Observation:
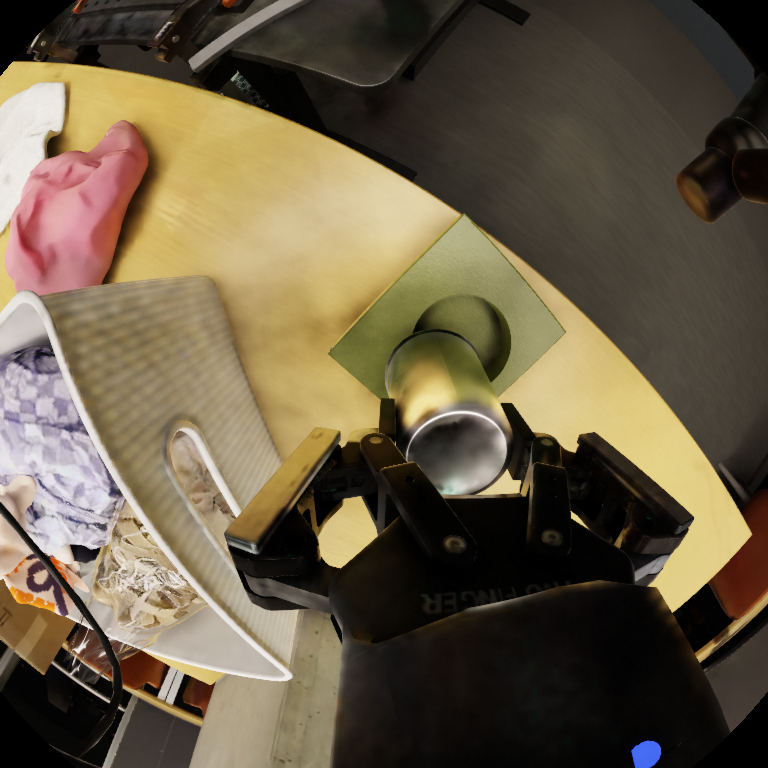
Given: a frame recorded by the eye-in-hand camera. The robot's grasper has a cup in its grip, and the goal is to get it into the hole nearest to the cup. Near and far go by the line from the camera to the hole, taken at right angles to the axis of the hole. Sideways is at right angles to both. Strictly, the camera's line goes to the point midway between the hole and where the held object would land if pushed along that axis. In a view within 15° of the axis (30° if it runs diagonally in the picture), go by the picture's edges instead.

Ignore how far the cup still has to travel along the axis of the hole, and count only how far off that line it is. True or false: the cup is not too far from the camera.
False
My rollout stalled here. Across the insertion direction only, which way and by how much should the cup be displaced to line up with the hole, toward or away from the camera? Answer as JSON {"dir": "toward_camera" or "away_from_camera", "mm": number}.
{"dir": "toward_camera", "mm": 6.3}
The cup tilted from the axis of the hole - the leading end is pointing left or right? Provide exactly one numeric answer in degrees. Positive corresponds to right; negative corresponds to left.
+1
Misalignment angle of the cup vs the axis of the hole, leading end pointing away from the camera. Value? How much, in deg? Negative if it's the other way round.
-1
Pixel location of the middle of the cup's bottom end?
[434, 377]
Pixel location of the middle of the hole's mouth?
[462, 345]
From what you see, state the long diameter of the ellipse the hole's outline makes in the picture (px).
102
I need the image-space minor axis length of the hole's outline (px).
97
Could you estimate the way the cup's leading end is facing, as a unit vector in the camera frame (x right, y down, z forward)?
[0.03, -0.38, 0.92]
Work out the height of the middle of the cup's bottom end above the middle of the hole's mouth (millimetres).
12.8
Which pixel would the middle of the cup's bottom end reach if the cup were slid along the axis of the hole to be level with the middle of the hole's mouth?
[432, 370]
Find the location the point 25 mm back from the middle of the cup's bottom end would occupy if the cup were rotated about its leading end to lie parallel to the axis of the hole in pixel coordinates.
[439, 391]
